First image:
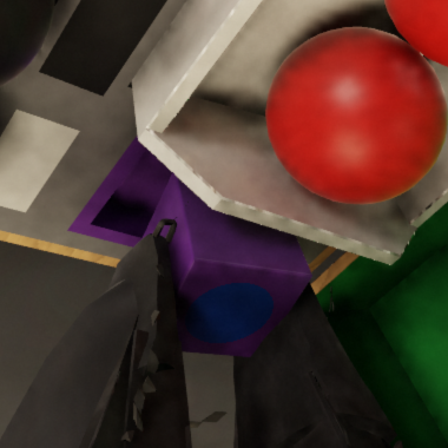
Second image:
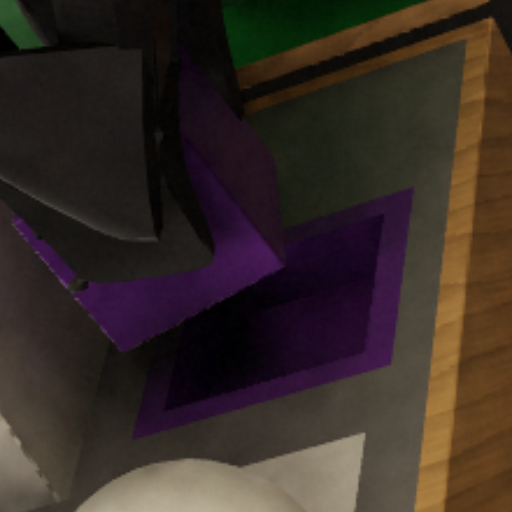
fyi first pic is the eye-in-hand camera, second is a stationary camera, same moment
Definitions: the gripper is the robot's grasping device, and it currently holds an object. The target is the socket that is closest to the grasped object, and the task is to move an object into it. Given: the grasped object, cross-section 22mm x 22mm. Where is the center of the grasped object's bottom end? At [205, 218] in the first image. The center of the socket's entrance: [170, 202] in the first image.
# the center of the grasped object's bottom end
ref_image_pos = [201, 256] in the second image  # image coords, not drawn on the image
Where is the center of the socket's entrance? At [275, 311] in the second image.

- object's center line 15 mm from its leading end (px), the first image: [221, 279]
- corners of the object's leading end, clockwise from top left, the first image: [174, 166], [277, 187], [233, 264], [135, 250]
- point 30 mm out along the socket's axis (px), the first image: [192, 337]
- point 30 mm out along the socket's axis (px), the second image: [152, 111]
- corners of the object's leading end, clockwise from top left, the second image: [121, 245], [277, 158], [288, 267], [122, 357]
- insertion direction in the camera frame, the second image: [0.48, 0.74, 0.47]
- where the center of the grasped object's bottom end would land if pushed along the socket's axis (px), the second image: [233, 307]
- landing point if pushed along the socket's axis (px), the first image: [199, 188]
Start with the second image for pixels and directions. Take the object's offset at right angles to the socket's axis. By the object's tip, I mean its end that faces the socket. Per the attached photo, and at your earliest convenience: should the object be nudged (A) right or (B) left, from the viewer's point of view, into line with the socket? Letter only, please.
A
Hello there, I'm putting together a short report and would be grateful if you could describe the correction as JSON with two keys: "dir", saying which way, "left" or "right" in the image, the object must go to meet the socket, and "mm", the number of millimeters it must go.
{"dir": "right", "mm": 4}
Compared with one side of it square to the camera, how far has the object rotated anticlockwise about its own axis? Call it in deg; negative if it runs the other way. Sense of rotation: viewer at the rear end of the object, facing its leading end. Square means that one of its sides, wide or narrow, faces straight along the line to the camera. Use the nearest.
-20
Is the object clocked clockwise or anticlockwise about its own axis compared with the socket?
anticlockwise
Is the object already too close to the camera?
No
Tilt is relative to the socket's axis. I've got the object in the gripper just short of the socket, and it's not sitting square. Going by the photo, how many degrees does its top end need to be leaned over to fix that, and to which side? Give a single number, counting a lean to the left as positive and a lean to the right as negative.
-6°
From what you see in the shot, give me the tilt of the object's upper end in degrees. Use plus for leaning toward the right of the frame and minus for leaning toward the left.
-6°
